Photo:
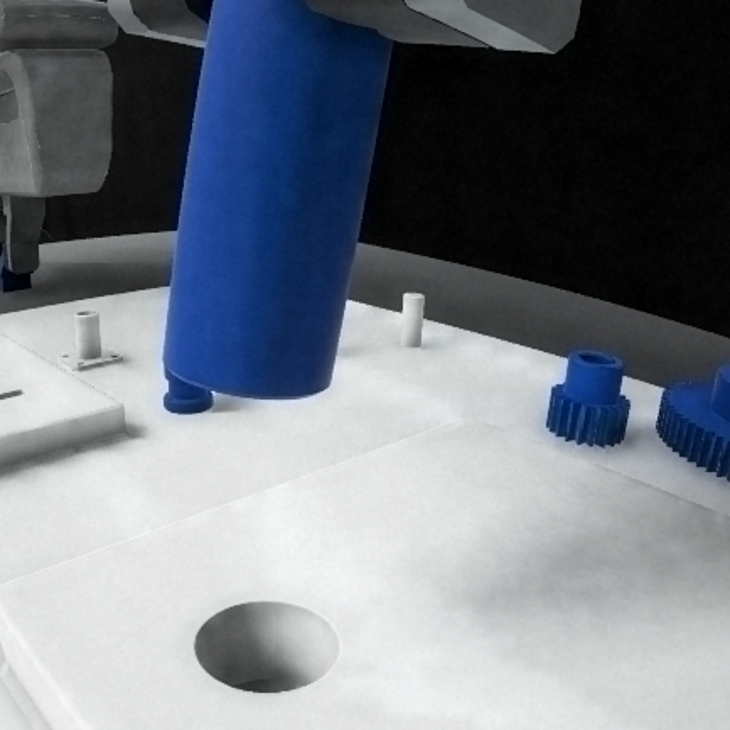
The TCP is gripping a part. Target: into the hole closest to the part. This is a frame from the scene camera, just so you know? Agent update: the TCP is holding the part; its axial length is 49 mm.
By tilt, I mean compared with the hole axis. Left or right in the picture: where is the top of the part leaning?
Right
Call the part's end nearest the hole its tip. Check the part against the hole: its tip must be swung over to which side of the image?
Right
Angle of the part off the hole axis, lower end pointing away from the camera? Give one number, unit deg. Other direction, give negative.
-1.0
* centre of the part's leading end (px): (246, 372)
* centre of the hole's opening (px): (267, 642)
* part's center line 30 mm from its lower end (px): (297, 53)
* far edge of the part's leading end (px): (247, 350)
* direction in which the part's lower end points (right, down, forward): [-0.16, 0.91, 0.38]
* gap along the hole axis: 32.9 mm
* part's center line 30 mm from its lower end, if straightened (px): (247, 48)
